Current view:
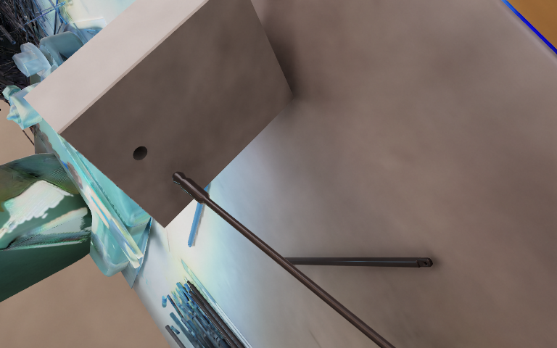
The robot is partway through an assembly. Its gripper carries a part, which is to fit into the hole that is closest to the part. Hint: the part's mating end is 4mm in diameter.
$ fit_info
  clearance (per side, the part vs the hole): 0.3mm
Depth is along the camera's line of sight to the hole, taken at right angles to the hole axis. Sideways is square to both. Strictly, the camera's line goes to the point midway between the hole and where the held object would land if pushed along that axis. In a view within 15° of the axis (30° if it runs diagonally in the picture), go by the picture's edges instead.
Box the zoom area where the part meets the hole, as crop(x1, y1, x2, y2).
crop(130, 110, 270, 250)
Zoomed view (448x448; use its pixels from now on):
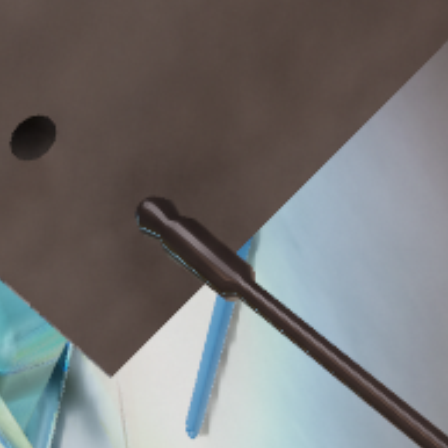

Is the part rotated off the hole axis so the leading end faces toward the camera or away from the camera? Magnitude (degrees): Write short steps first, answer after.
Leading end at [146, 208]
30 mm back along its center line: [368, 388]
If it were straight, that would be at [355, 391]
The difference has a component of 7.8 px away from the camera
At about 7.27 px/mm, that's 7.8 / 7.27 = 1.1 mm
Its tail end leans asin(1.1 / 30) = 2° that way, so its leading end points toward the camera
Answer: toward, 2 deg

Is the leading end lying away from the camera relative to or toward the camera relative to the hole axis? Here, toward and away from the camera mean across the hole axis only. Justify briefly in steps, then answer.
Leading end at [146, 208], hole at [33, 138]
Gap along the axis ≈ 12.5 mm
Pushed straight in, it lands at [73, 144]
Its miss has a component of 33.7 px away from the camera
Scale that way ≈ 8.32 px/mm
Offset = 33.7 / 8.32 = 4.1 mm
Answer: away

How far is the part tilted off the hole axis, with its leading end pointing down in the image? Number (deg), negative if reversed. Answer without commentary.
2
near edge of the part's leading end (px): [135, 198]
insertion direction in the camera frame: [-0.66, -0.47, 0.58]
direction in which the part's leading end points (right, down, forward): [-0.69, -0.47, 0.55]
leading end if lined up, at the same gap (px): [105, 202]
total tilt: 3 deg
